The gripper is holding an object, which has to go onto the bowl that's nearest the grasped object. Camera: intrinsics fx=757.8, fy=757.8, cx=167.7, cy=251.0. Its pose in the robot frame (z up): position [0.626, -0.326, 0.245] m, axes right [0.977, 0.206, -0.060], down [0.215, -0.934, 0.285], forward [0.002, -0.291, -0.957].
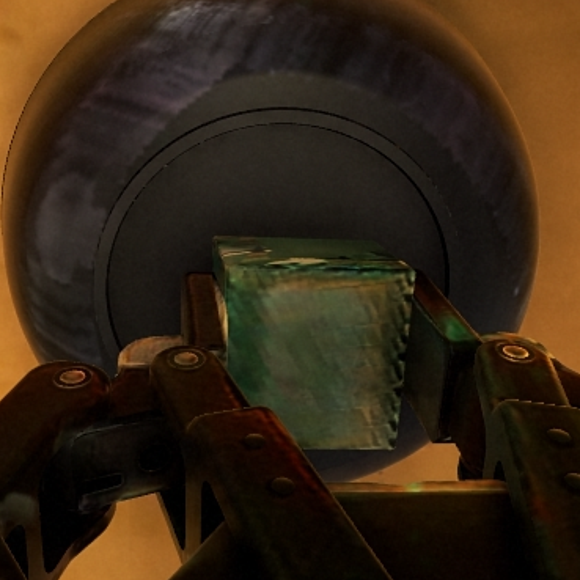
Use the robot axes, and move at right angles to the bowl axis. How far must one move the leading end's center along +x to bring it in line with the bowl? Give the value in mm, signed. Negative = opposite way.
-4.4
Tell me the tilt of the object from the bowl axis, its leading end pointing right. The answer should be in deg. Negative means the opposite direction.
-5
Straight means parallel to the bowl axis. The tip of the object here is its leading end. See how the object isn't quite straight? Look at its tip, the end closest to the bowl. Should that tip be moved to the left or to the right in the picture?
Right
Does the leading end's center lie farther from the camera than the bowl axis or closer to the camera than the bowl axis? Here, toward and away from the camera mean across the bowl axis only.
Farther
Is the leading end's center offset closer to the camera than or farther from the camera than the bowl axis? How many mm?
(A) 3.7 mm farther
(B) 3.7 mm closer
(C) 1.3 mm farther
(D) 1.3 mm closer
A
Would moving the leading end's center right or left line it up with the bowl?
Left
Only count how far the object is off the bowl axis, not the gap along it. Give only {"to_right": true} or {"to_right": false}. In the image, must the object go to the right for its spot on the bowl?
{"to_right": false}
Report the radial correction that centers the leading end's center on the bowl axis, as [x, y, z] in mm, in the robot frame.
[-4.4, 2.0, 0.0]
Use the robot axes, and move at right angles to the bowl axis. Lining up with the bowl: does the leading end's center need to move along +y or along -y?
+y
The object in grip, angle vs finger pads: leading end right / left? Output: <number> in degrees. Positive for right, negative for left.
-1
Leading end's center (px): [288, 317]
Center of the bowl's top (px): [269, 292]
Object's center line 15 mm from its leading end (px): [300, 341]
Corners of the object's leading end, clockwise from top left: [212, 234], [374, 238], [358, 395], [206, 393]
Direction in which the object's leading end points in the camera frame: [-0.02, -0.26, 0.97]
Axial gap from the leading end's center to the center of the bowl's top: 9.9 mm
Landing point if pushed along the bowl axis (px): [284, 303]
